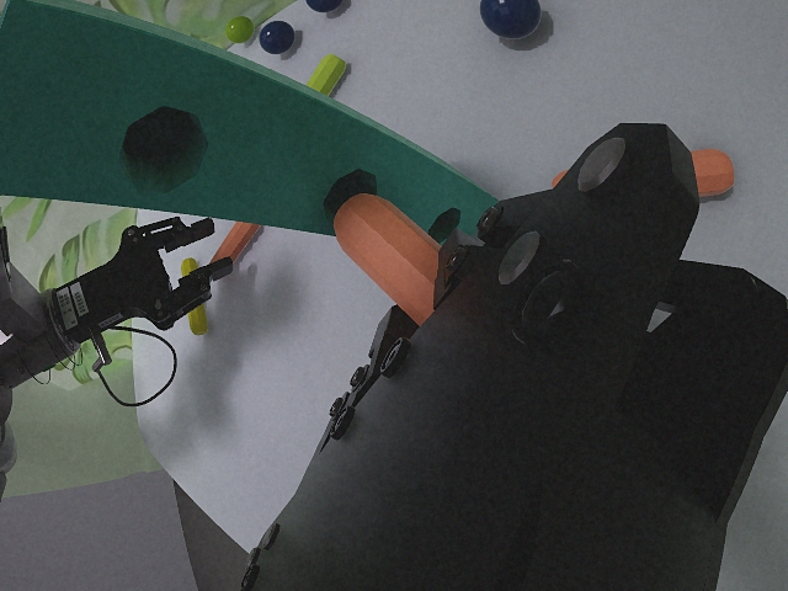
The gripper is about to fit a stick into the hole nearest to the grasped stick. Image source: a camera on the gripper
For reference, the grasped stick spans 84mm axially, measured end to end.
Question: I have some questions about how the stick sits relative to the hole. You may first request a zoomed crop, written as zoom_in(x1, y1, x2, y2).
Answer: zoom_in(260, 150, 450, 340)
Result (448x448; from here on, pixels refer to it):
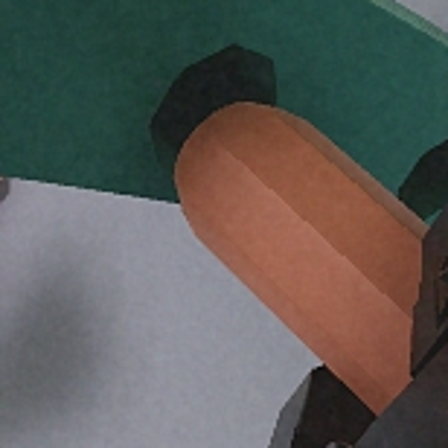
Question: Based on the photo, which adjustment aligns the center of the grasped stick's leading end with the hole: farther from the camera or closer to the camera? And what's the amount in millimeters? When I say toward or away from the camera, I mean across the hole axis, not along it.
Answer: 3.7 mm farther
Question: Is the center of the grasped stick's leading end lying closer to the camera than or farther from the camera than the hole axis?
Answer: closer
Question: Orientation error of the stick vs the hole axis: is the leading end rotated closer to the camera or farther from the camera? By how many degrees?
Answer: 11 degrees closer
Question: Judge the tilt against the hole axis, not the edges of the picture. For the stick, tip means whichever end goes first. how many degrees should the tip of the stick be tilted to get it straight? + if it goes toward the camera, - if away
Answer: -11°
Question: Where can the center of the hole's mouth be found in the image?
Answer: [216, 113]
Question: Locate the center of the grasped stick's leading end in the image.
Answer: [215, 145]
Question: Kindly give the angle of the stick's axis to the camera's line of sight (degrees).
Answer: 61
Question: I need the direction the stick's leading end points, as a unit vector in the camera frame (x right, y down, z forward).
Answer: [-0.69, -0.67, 0.26]
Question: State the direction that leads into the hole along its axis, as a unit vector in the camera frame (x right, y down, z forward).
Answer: [-0.61, -0.65, 0.45]
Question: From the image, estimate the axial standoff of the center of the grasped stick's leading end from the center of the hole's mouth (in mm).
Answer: 6.9
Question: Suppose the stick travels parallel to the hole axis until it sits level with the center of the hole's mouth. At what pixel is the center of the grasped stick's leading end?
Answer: [186, 117]
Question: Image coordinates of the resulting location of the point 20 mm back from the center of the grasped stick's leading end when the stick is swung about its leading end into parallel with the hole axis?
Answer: [310, 238]
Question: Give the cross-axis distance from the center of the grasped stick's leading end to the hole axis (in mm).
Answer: 4.9
